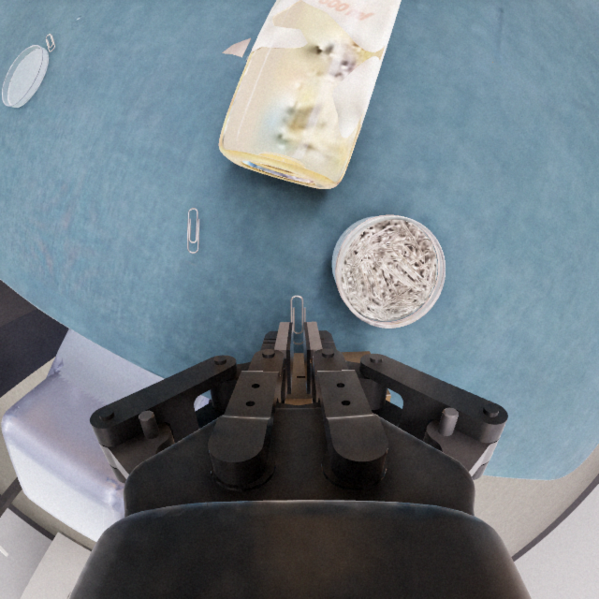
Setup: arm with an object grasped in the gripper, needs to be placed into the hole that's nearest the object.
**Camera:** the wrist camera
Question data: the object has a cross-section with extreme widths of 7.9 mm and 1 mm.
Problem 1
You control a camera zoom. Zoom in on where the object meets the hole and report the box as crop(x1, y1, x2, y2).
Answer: crop(230, 270, 370, 410)
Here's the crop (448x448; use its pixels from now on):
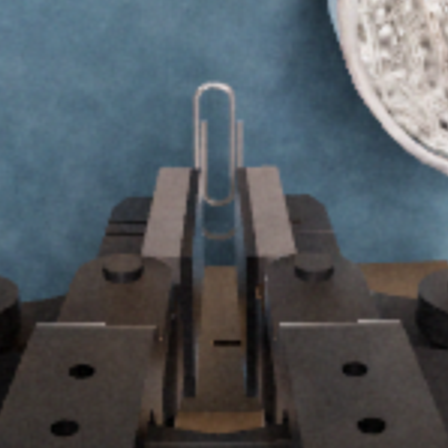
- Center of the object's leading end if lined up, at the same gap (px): [234, 240]
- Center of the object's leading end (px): [219, 239]

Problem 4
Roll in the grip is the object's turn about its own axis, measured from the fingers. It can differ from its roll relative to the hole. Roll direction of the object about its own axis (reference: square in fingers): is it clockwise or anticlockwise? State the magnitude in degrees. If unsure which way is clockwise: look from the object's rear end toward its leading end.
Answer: Hard to tell from this view: somewhere between 10° clockwise and 21° anticlockwise. A closer look or another angle would help.
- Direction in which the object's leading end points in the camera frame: [0.01, 0.94, 0.35]
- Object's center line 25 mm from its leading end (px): [217, 102]

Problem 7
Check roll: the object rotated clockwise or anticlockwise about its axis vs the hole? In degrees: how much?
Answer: Unclear from this view: probably between 13° clockwise and 17° anticlockwise. A closer look or another angle would help.
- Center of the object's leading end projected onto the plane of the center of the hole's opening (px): [221, 341]

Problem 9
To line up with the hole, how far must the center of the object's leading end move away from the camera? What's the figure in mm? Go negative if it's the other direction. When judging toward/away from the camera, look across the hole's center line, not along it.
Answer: -0.5
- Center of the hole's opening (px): [235, 342]
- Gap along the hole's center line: 20.4 mm
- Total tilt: 4°
